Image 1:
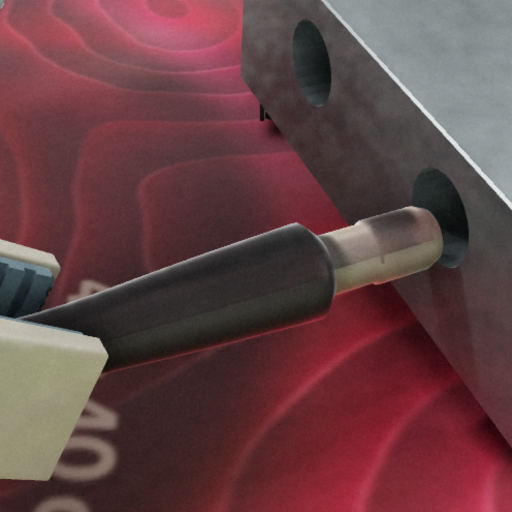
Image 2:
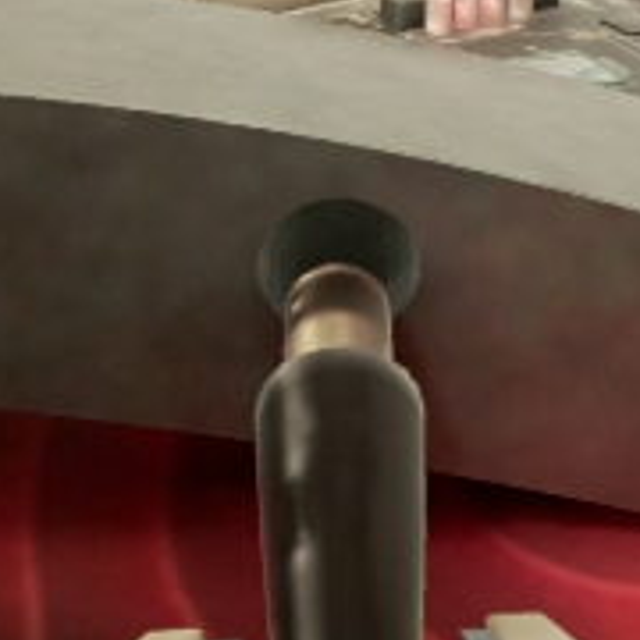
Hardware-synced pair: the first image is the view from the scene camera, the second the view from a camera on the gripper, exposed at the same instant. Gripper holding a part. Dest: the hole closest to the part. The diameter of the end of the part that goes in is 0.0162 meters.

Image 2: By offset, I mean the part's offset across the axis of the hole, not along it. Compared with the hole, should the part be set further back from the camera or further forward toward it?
Further forward
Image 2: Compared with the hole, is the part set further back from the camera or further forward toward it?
Further back
